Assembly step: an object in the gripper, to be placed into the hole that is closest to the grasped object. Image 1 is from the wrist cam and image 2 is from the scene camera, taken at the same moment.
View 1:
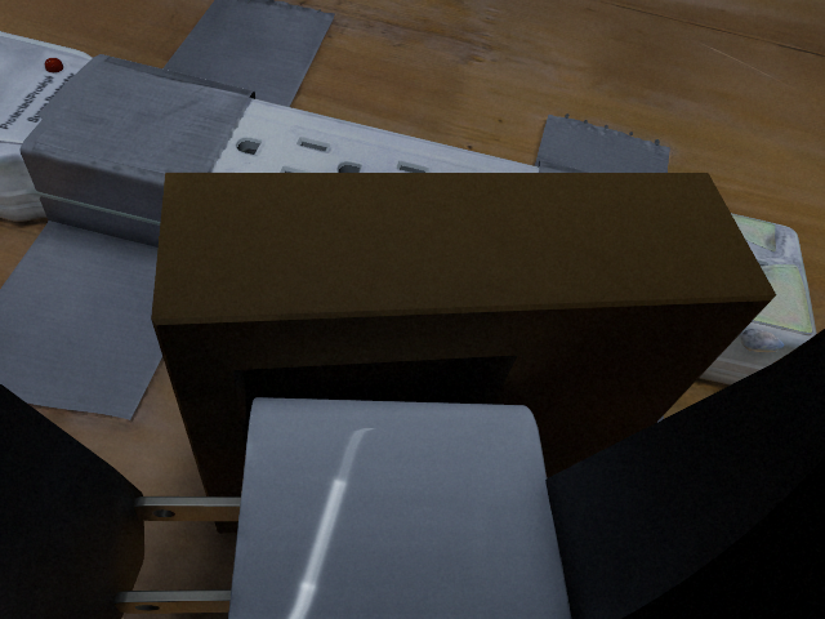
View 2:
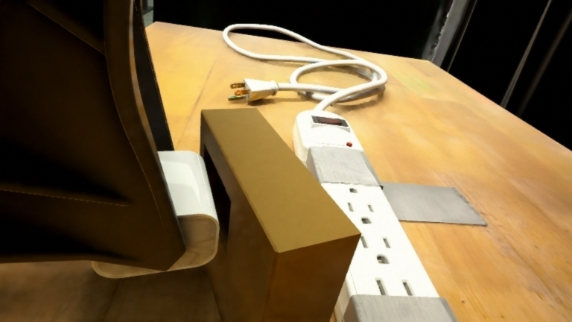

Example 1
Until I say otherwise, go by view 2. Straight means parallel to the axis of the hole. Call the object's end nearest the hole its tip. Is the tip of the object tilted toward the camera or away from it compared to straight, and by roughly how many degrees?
Toward the camera, 3.8°
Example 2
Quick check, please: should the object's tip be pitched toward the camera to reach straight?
No
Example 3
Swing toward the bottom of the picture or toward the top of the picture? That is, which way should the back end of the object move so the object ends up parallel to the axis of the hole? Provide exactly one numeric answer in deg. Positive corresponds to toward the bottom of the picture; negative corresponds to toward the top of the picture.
4.1
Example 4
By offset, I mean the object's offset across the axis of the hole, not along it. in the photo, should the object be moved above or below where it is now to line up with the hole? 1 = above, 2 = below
1
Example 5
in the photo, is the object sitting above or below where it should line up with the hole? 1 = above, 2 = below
2
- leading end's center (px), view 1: (386, 423)
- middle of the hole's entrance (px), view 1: (372, 406)
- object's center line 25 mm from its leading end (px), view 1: (390, 582)
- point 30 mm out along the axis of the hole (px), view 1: (396, 601)
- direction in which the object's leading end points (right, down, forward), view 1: [-0.05, -0.80, 0.59]
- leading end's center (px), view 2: (210, 203)
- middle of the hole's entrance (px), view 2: (214, 195)
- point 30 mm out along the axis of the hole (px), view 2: (137, 206)
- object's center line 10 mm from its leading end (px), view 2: (185, 205)
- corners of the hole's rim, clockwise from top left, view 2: (204, 143), (231, 200), (226, 255), (202, 192)
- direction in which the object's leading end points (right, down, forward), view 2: [0.93, -0.03, 0.36]
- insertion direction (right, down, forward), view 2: [0.90, -0.10, 0.43]
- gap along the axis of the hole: 2.1 mm
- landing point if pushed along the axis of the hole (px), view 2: (215, 202)
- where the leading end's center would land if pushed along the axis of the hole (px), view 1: (384, 411)
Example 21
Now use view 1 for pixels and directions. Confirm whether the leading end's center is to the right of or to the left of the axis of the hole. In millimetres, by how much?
right, 1.8 mm
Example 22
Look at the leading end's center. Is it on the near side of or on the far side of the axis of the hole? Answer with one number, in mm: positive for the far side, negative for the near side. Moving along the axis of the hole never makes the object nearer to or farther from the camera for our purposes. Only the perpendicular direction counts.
2.2
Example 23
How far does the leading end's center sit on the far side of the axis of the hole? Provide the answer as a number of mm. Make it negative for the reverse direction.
2.2
